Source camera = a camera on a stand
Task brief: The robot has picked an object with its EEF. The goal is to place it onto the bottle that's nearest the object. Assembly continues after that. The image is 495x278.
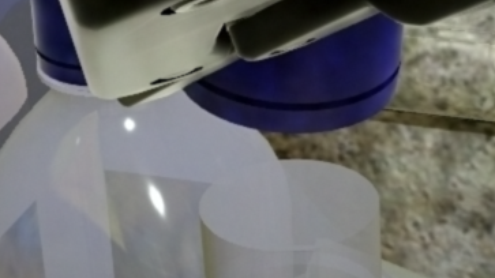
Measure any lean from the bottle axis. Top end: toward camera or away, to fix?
away
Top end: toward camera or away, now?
toward
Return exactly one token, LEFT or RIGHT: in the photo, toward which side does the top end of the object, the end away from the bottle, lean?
RIGHT
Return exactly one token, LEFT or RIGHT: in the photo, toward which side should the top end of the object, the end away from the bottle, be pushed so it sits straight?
LEFT
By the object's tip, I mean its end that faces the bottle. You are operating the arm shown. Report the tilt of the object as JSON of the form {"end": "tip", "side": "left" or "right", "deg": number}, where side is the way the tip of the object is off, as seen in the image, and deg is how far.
{"end": "tip", "side": "left", "deg": 5.7}
